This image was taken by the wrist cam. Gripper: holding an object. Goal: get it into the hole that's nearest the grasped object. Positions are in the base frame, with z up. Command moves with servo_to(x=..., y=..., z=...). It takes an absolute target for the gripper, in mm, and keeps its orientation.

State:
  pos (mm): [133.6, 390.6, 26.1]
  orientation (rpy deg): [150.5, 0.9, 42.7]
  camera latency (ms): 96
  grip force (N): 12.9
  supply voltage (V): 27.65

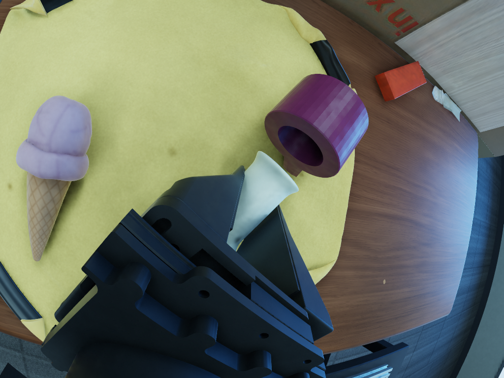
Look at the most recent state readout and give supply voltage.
27.65 V
